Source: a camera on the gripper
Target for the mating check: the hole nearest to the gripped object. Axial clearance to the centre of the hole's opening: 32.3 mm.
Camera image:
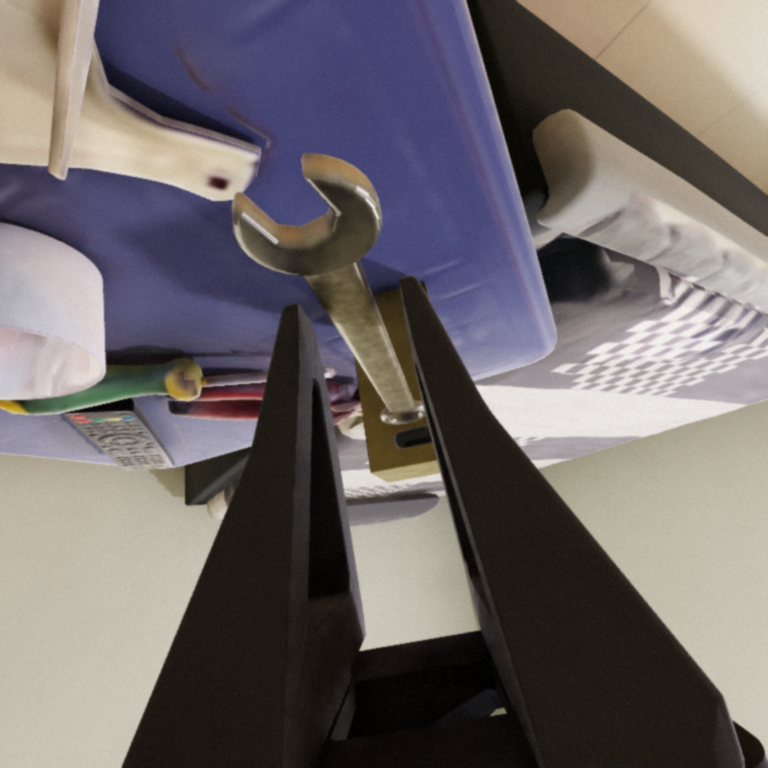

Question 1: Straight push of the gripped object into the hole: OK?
Yes. It's lined up and straight, so slide it straight in.
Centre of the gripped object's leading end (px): (408, 419)
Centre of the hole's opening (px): (419, 436)
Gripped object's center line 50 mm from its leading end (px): (384, 372)
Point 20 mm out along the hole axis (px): (412, 426)
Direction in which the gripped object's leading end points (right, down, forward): [0.18, 0.34, 0.92]
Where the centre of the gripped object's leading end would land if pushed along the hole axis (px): (419, 436)
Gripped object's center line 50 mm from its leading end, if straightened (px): (380, 377)
